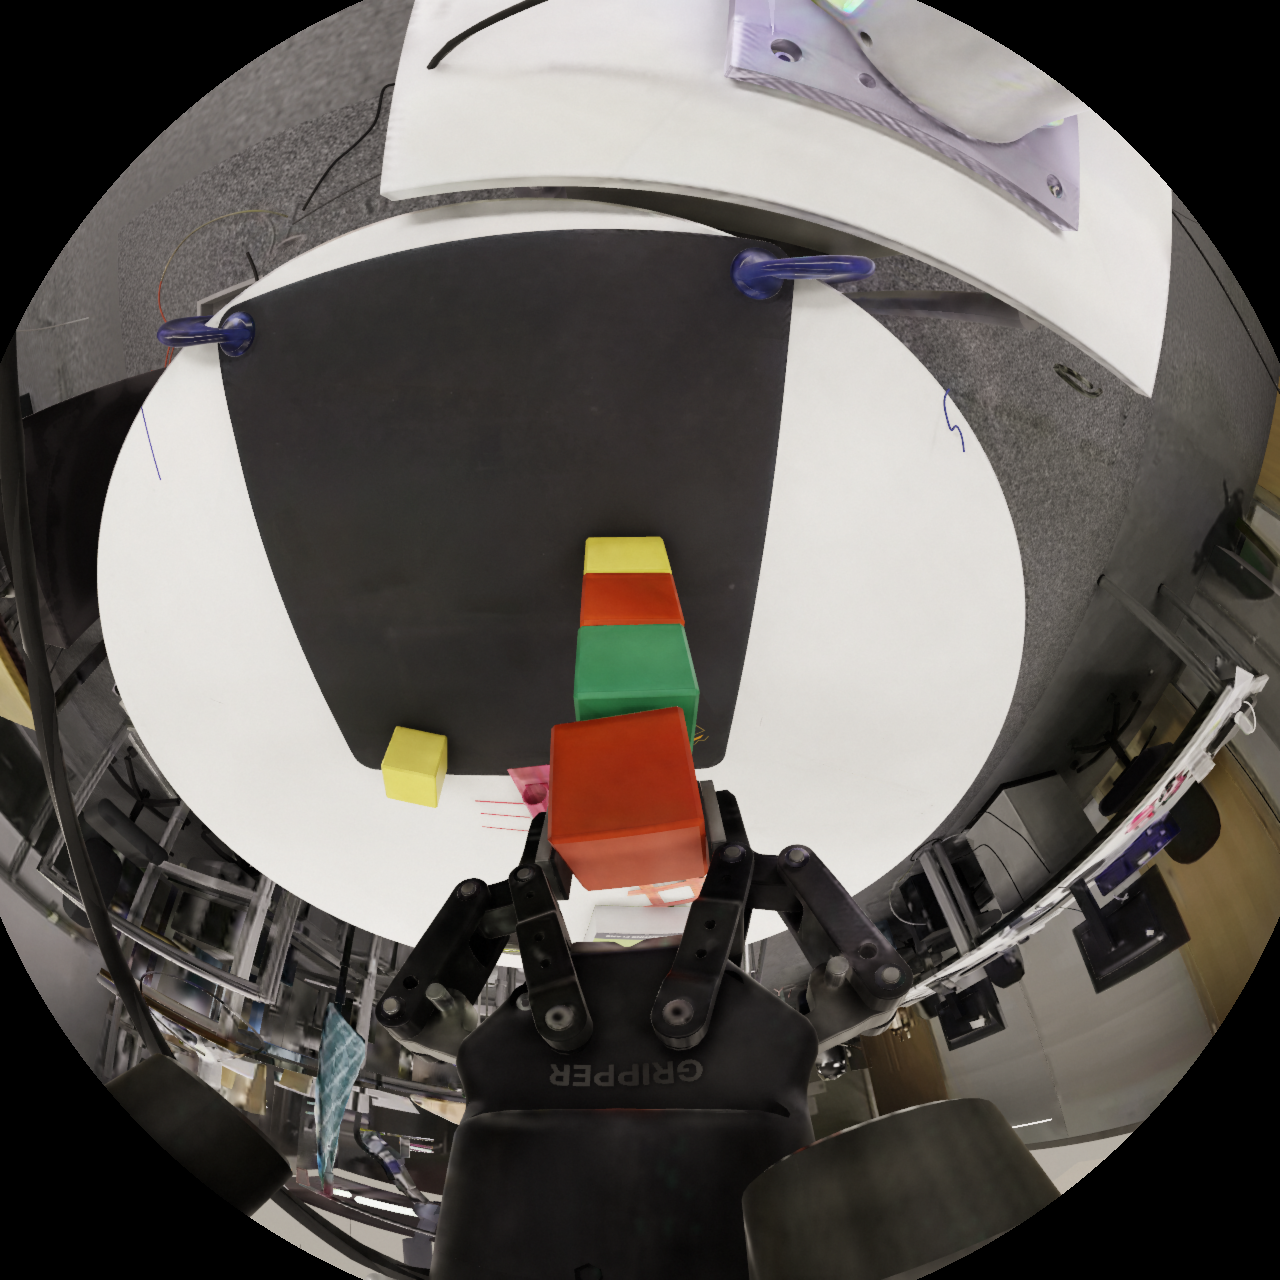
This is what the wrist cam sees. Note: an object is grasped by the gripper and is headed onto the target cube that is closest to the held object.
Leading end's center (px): (626, 751)
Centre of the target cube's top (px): (637, 737)
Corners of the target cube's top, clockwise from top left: (575, 697), (699, 692), (689, 770), (583, 775)
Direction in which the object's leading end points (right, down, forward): [-0.08, -0.65, 0.75]
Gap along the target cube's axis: 7.3 mm
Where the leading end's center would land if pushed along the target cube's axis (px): (625, 738)
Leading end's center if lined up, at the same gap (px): (638, 751)
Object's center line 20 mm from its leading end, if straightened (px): (629, 790)
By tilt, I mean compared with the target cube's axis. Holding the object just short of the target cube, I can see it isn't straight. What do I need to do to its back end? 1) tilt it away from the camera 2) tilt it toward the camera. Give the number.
2
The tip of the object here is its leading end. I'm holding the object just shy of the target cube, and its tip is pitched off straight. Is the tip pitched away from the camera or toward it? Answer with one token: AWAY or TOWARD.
TOWARD
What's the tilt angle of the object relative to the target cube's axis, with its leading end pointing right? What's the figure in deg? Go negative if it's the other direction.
0
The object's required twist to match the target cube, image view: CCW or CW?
CW
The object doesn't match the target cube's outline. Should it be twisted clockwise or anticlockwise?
clockwise
